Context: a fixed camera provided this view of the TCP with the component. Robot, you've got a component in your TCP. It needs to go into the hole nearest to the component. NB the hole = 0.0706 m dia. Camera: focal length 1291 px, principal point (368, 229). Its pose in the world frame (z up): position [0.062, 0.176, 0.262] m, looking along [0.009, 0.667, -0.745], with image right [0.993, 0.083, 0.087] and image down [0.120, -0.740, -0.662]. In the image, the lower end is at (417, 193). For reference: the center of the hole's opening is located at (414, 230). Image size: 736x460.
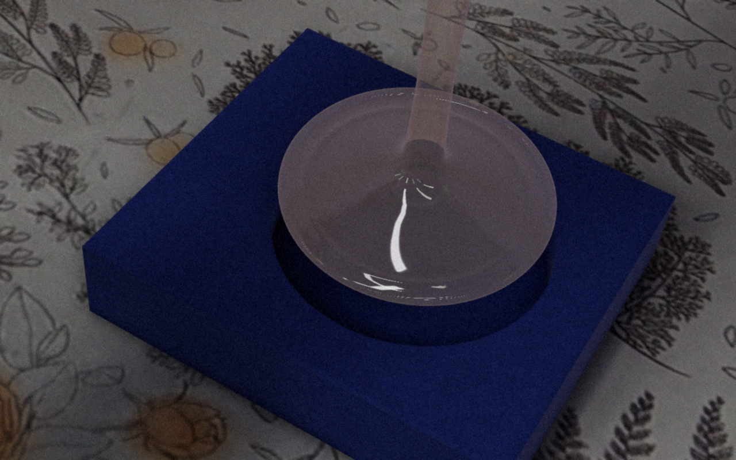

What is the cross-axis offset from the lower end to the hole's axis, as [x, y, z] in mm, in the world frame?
[0.2, -9.3, 0.0]

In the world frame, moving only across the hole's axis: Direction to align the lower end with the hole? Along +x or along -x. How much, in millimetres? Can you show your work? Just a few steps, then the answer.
Move right ≈ 0.8 mm, along [1.00, -0.07, 0.00]
Move farther from the camera ≈ -9.3 mm, along [0.07, 1.00, 0.00]
x: 0.8 × 1.0 + -9.3 × 0.07 = 0.1 mm
Final answer: +x, 0.1 mm

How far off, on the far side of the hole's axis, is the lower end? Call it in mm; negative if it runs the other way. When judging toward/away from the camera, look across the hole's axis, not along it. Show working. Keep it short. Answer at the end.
Lower end at (417, 193), hole at (414, 230)
Gap along the axis ≈ 3.5 mm
Pushed straight in, it lands at (415, 203)
Its miss has a component of 27.3 px farther from the camera
Scale that way ≈ 2.94 px/mm
Offset = 27.3 / 2.94 = 9.3 mm
Final answer: 9.3

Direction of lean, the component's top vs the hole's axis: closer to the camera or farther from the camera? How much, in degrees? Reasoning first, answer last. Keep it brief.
If it were straight, the component would be seen about 44° from end-on
It's seen about 40° from end-on
Its top leans 44 - 40 = 4° closer to the camera, so its lower end points farther from the camera
Final answer: closer, 4°

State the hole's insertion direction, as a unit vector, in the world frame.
[0.00, 0.00, -1.00]
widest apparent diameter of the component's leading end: 279 px
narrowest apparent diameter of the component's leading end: 213 px
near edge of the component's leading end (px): (398, 306)
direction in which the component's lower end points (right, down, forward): [-0.07, 0.62, 0.78]
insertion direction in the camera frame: [-0.09, 0.66, 0.74]
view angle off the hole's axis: 42°
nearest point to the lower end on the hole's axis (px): (415, 221)
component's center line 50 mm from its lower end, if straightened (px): (443, 39)
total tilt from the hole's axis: 4°
